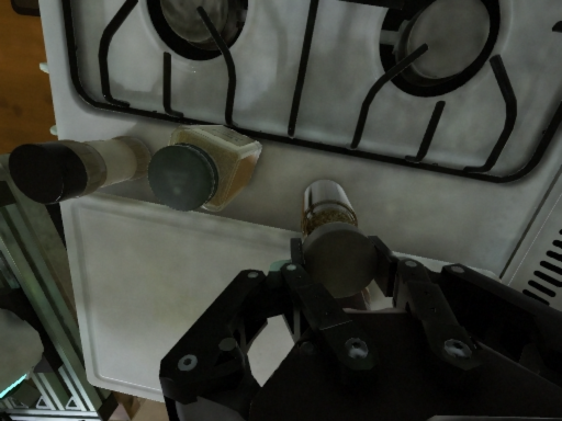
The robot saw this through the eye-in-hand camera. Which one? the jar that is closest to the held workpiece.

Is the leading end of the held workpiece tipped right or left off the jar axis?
Left
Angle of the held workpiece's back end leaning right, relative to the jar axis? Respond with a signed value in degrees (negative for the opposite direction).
6.7
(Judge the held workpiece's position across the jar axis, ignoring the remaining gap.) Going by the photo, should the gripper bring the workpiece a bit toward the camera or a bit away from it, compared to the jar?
A bit toward the camera, 4 mm.
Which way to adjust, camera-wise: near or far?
Near.
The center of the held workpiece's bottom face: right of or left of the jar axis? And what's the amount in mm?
1 mm right
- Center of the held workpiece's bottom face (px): (335, 255)
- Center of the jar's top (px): (330, 233)
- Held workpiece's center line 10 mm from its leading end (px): (339, 262)
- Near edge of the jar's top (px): (325, 208)
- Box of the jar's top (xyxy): [302, 207, 358, 257]
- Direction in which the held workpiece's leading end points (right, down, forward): [0.01, -0.28, 0.96]
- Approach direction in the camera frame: [0.11, -0.33, 0.94]
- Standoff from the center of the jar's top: 25 mm
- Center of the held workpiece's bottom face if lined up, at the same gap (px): (332, 249)
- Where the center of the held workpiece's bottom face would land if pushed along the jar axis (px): (332, 238)
